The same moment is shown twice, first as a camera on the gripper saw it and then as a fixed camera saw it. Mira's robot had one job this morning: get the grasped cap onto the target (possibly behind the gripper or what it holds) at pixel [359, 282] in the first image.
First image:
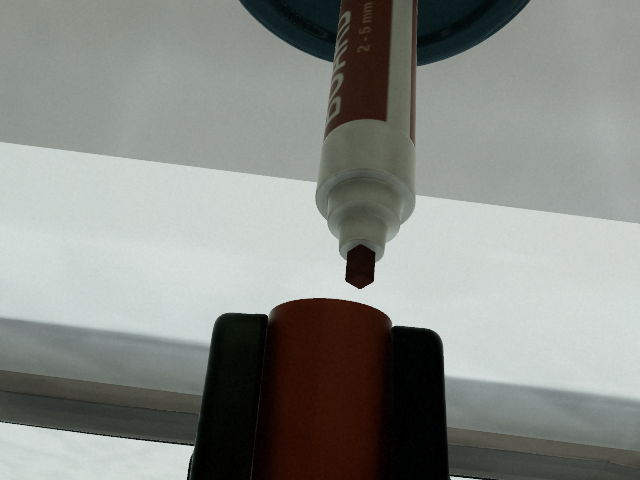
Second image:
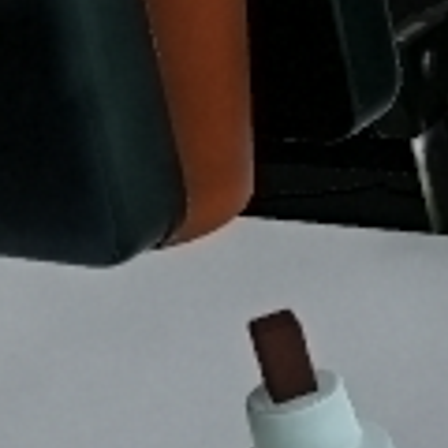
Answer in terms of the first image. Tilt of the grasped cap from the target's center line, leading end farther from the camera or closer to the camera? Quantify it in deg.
closer, 13°
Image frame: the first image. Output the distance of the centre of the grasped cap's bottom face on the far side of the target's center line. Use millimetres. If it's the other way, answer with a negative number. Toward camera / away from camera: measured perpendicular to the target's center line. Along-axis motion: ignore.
-7
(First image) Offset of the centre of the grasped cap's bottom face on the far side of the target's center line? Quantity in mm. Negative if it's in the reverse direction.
-7
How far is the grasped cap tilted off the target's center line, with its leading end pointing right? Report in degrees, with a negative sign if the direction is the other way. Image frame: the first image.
-1
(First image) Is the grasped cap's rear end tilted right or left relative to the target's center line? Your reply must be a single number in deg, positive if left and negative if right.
-1
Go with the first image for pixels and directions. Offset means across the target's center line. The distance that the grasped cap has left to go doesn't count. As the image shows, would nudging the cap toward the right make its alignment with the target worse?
No
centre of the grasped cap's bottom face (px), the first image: x=330, y=319
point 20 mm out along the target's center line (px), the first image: x=351, y=393
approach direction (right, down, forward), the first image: [0.09, -0.78, 0.62]
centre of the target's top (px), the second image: x=272, y=320
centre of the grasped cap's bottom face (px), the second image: x=132, y=199
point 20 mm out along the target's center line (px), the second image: x=202, y=75
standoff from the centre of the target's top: 12 mm
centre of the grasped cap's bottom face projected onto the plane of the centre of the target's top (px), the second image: x=175, y=339
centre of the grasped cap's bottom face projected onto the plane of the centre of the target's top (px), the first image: x=336, y=255
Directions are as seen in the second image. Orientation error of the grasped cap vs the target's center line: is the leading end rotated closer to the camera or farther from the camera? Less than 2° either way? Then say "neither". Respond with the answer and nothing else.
farther
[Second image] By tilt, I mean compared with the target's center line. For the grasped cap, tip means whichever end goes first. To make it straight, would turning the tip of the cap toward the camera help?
Yes
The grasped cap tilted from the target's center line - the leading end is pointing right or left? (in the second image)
left
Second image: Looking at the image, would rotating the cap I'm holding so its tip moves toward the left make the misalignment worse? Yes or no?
Yes
